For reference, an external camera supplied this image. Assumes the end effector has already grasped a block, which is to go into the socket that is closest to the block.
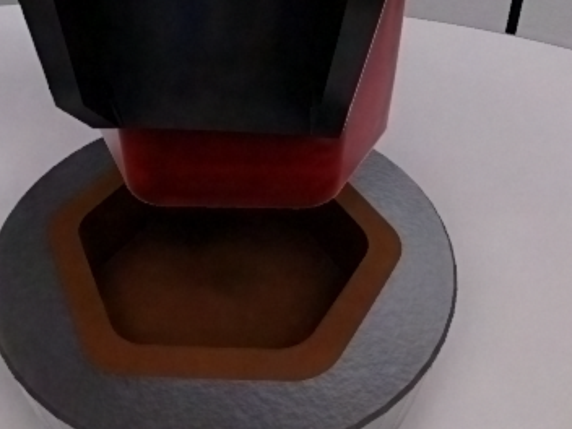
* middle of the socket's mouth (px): (218, 233)
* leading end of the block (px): (236, 123)
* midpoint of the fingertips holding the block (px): (226, 9)
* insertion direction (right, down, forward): [0.10, 0.64, 0.76]
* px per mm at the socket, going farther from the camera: 4.6
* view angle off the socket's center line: 46°

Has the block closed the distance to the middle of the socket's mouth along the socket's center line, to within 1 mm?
no
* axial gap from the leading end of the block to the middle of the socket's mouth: 0.014 m
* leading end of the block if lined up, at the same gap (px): (214, 161)
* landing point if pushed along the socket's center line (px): (238, 194)

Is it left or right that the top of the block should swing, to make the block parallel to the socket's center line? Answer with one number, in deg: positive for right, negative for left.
0

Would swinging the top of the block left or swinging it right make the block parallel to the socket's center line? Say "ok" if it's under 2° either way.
ok

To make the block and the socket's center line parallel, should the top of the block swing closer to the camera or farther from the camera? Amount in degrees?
0°

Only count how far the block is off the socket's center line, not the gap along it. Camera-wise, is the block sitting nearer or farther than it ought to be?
farther

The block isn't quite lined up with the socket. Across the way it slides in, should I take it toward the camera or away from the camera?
toward
